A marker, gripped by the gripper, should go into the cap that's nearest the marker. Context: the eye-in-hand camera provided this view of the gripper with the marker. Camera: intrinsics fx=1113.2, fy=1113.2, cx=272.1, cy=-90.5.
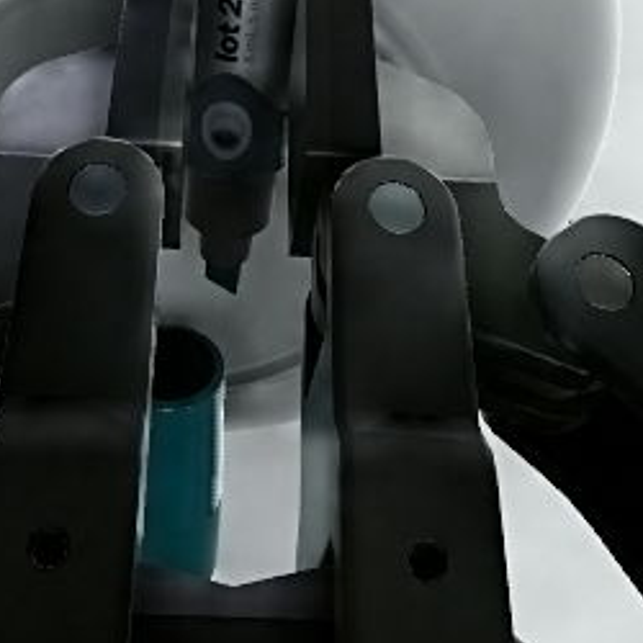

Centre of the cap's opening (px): (169, 364)
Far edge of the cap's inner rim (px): (173, 330)
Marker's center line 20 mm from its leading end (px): (237, 169)
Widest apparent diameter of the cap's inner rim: 93 px
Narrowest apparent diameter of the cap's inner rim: 71 px
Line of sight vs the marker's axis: 47 degrees
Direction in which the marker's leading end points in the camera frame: [-0.08, 0.91, 0.41]
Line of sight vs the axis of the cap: 45 degrees
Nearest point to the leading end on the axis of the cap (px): (174, 280)
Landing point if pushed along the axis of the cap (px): (220, 368)

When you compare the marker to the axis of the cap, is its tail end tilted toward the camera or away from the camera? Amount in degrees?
1 degree toward

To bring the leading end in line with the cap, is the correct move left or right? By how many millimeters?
7.5 mm left
